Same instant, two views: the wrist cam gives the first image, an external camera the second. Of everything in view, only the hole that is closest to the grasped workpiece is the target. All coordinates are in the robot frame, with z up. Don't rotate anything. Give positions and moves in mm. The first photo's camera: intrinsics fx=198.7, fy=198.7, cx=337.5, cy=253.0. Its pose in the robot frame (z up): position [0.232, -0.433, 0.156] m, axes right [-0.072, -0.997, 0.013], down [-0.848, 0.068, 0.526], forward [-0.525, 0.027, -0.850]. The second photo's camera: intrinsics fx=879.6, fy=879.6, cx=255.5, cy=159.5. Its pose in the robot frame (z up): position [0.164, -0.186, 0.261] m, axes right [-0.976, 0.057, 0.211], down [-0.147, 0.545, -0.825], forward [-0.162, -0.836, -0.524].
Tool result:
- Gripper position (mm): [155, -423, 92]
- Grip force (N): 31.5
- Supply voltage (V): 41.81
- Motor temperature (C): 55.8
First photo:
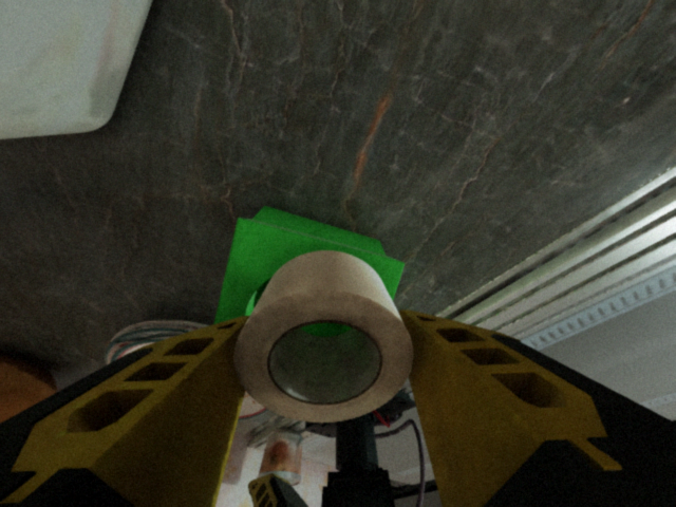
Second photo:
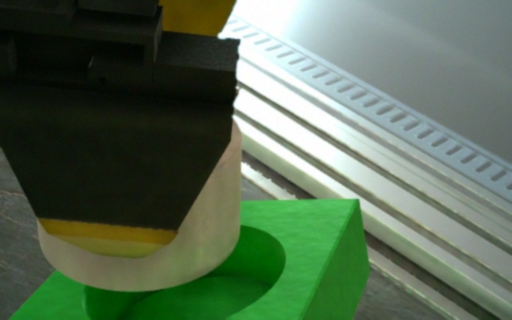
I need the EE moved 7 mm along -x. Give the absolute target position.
[148, -423, 92]

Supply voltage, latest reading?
41.81 V
